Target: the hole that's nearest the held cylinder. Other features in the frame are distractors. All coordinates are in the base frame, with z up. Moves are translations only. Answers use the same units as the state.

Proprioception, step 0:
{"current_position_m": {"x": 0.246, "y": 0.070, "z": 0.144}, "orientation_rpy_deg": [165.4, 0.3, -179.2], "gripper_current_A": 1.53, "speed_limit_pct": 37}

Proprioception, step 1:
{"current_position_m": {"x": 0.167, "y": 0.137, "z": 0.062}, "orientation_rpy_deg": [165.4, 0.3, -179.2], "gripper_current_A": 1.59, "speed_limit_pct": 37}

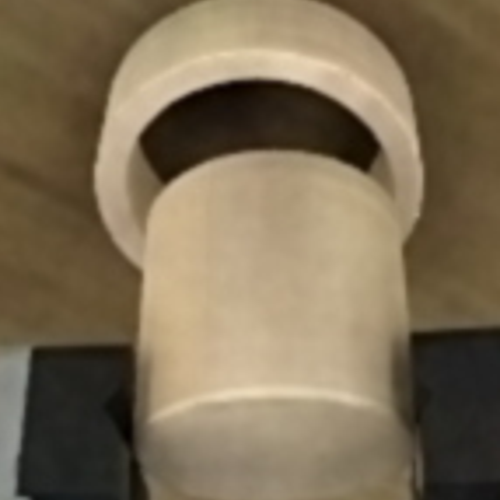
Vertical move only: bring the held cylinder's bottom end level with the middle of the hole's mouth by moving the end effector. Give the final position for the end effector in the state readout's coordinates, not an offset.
{"x": 0.167, "y": 0.137, "z": 0.055}
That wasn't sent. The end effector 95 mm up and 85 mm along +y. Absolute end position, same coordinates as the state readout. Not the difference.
{"x": 0.167, "y": 0.222, "z": 0.157}
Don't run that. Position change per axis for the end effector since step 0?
{"x": -0.079, "y": 0.067, "z": -0.082}
